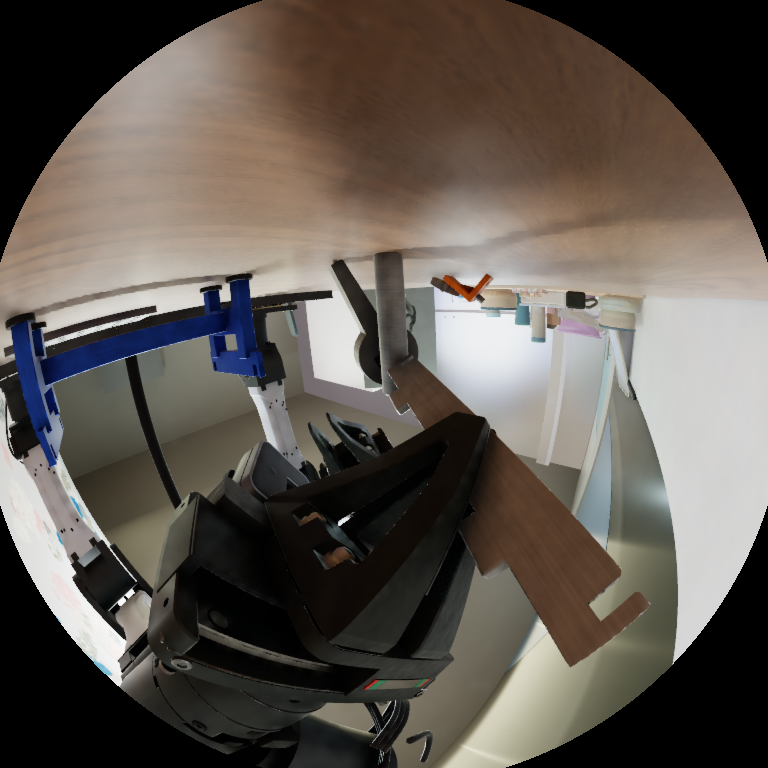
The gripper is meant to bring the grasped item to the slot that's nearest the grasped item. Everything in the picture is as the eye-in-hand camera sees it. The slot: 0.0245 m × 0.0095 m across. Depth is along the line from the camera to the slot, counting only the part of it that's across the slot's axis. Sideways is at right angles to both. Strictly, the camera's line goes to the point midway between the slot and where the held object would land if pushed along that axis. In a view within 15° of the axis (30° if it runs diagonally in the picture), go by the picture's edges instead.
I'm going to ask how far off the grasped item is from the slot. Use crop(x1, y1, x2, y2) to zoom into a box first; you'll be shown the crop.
crop(330, 310, 460, 440)
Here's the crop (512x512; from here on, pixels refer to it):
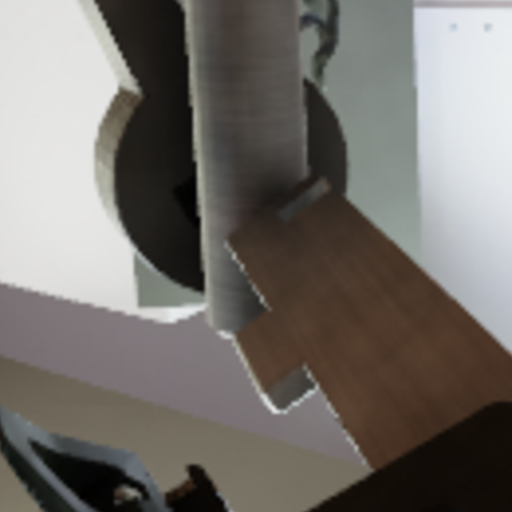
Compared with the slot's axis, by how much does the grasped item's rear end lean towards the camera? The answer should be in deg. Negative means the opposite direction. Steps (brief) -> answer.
Leading end at (277, 215)
50 mm back along its center line: (368, 324)
If it were straight, that would be at (401, 294)
The difference has a component of 9.6 px towards the camera
At about 6.54 px/mm, that's 9.6 / 6.54 = 1.5 mm
Its rear end leans asin(1.5 / 50) = 2° that way, so its leading end points away from the camera
So: +2
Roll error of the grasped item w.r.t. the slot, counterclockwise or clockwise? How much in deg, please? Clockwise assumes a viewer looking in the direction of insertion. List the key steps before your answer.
Across its leading end, its midline runs from (231, 249) to (323, 180)
Matched to the slot, that would run from (227, 243) to (326, 186)
So it's rolled about 7° counterclockwise
So: 7° counterclockwise
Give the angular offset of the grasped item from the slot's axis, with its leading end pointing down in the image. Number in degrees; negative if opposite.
-7
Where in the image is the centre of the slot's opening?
(235, 177)
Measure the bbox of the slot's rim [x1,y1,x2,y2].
[171, 125, 297, 229]
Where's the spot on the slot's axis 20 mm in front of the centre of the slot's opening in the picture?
(267, 196)
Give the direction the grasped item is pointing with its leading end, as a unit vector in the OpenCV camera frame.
[-0.19, -0.35, 0.92]
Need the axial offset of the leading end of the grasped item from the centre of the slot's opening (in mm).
27.9
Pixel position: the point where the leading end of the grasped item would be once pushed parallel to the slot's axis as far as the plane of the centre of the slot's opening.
(230, 185)
